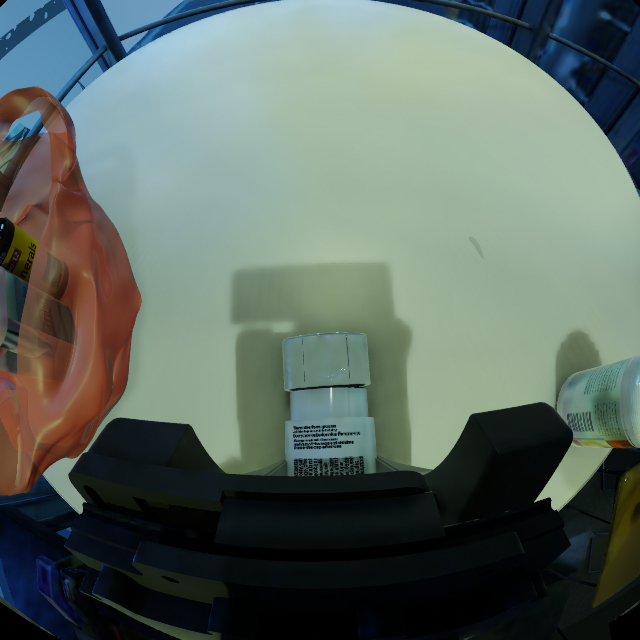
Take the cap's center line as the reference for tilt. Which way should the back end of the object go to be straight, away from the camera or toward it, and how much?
Away from the camera, 9 degrees.

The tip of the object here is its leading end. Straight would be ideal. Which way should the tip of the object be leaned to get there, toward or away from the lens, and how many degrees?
Toward the lens, 9°
